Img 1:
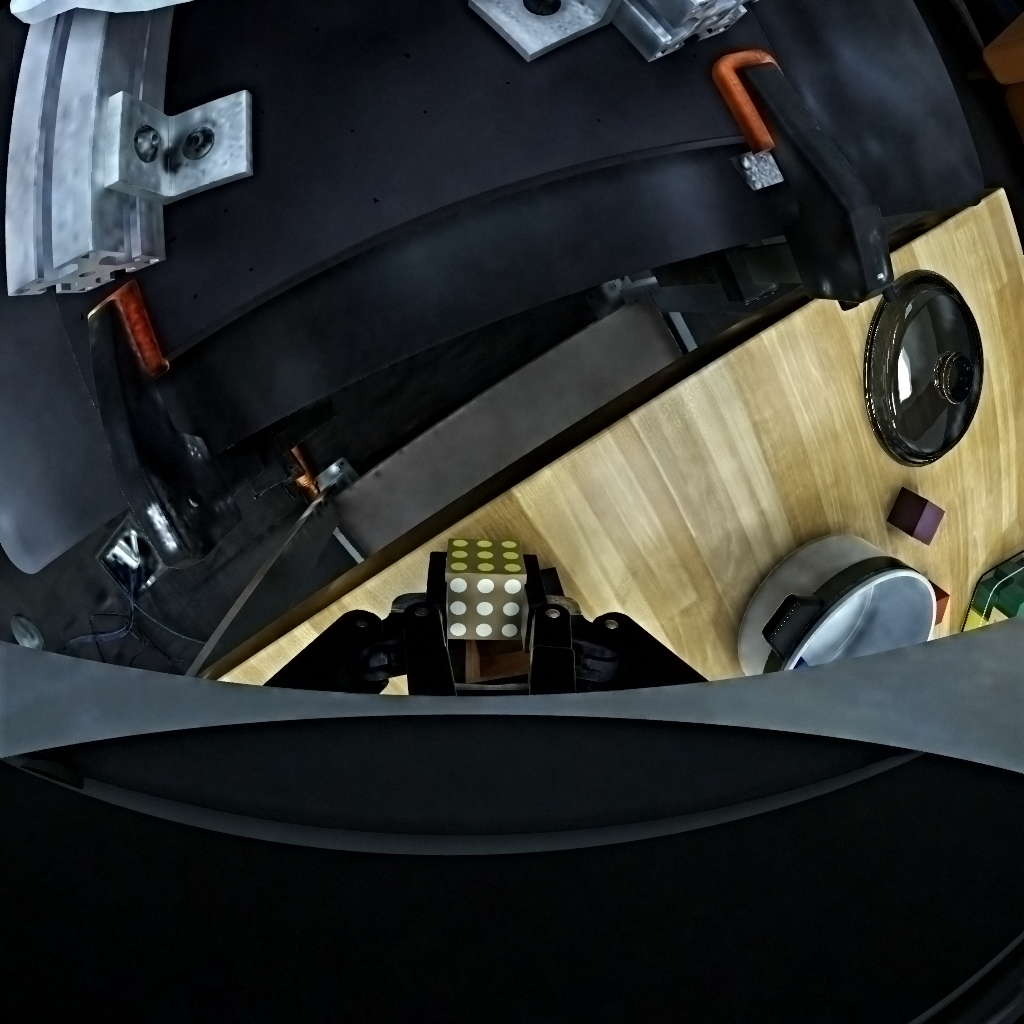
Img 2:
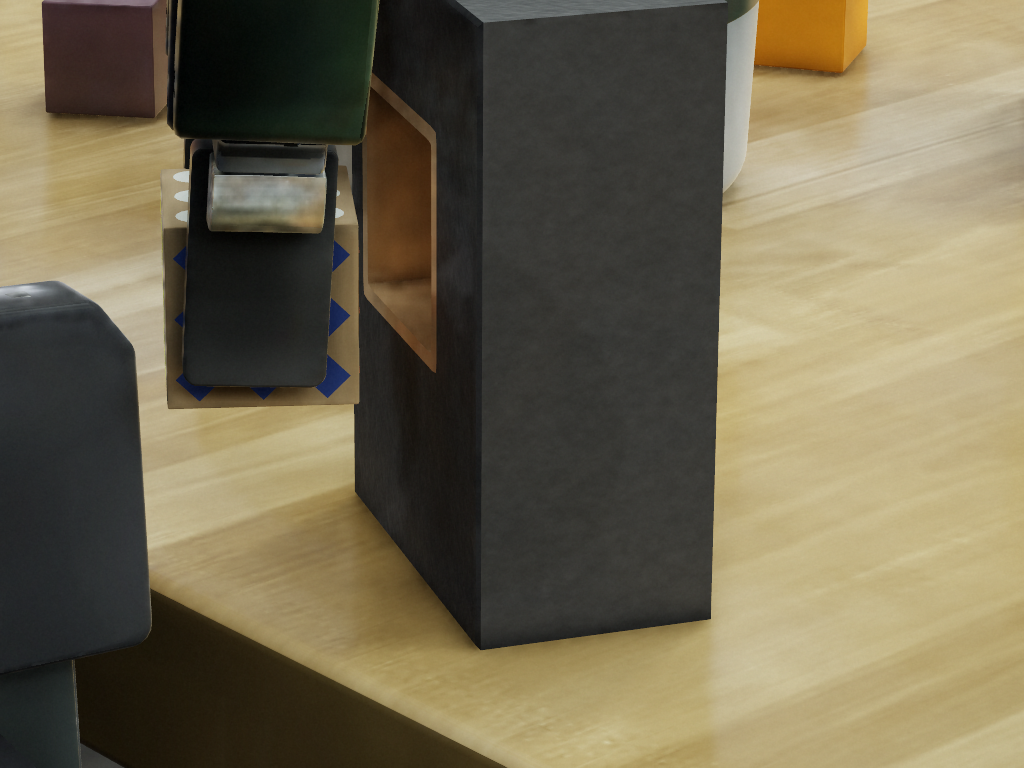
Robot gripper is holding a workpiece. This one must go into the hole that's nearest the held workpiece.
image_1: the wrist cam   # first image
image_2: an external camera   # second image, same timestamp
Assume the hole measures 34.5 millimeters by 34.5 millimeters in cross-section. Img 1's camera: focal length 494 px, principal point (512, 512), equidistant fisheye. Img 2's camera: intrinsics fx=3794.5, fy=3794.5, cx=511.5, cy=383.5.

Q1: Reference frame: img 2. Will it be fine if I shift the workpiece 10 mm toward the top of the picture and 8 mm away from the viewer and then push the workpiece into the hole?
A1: Not yet. Swing the workpiece's back end 4° toward the bottom of the picture and 12° toward the viewer, pivoting on its leading end. Then make that move, and guide it straight in.
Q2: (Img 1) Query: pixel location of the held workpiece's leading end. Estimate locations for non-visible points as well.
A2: (482, 619)
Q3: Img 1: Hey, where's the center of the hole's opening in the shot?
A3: (513, 644)
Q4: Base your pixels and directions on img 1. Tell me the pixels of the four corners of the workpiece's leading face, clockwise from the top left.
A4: (447, 599), (515, 600), (521, 640), (444, 639)
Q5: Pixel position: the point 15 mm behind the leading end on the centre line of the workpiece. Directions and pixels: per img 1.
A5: (483, 587)
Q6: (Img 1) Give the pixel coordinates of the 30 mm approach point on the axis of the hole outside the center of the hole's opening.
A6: (500, 582)
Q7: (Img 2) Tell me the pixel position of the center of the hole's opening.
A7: (398, 216)
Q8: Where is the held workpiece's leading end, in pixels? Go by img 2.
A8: (354, 283)
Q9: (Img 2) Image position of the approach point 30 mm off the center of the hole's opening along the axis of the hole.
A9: (214, 234)
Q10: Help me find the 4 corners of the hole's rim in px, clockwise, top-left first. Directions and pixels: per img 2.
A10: (366, 82), (431, 142), (431, 354), (367, 285)
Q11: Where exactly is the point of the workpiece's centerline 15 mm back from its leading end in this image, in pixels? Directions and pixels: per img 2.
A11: (257, 285)
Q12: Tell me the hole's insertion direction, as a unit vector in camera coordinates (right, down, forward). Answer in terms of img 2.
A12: [0.95, -0.11, 0.30]
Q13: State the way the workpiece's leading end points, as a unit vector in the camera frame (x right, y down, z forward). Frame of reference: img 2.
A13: [0.99, -0.03, 0.10]
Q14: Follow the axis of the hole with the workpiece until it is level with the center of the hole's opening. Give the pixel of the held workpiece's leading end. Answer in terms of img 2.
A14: (418, 276)
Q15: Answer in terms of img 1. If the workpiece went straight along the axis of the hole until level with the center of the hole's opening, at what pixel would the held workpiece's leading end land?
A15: (487, 639)
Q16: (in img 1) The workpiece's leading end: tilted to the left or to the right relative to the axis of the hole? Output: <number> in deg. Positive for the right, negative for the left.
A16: -13
